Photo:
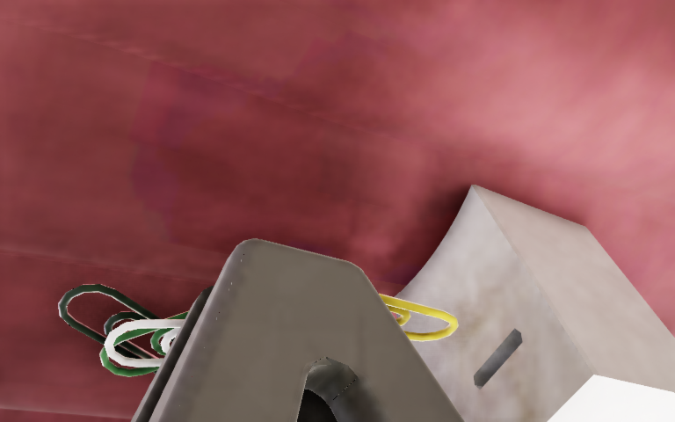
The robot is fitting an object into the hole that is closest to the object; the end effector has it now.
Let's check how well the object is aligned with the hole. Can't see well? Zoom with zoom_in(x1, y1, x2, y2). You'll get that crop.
zoom_in(380, 210, 590, 420)
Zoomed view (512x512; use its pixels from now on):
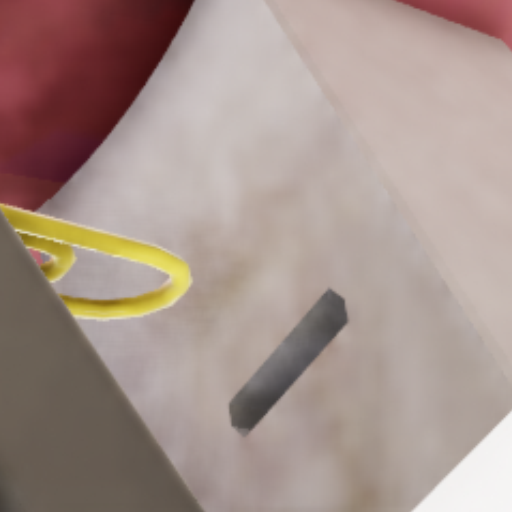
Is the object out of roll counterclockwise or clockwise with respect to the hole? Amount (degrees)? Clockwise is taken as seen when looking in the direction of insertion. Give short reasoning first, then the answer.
Across its leading end, its midline runs from (174, 288) to (176, 307)
Matched to the hole, that would run from (172, 290) to (179, 305)
So it's rolled about 23° clockwise
Final answer: Clockwise, 23 deg
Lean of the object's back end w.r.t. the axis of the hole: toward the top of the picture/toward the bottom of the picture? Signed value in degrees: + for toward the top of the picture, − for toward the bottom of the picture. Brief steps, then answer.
Leading end at (175, 297)
10 mm back along its center line: (12, 257)
If it were straight, that would be at (15, 260)
The difference has a component of 2.6 px toward the top of the picture
At about 20.76 px/mm, that's 2.6 / 20.76 = 0.1 mm
Its back end leans asin(0.1 / 10) = 1° that way, so its leading end points toward the bottom of the picture
Final answer: 1
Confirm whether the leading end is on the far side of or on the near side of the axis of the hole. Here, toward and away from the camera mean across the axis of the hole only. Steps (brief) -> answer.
Leading end at (175, 297), hole at (286, 364)
Gap along the axis ≈ 2.2 mm
Pushed straight in, it lands at (209, 305)
Its miss has a component of 86.7 px to the far side
Scale that way ≈ 13.47 px/mm
Offset = 86.7 / 13.47 = 6.4 mm
Final answer: Far side
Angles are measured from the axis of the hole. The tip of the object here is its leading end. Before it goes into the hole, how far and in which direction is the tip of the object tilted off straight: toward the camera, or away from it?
2° toward the camera
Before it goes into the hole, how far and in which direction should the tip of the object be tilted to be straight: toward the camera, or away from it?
2° away from the camera
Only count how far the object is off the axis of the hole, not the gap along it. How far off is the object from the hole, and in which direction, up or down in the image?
2.0 mm up
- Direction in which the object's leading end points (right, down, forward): [0.86, 0.27, 0.43]
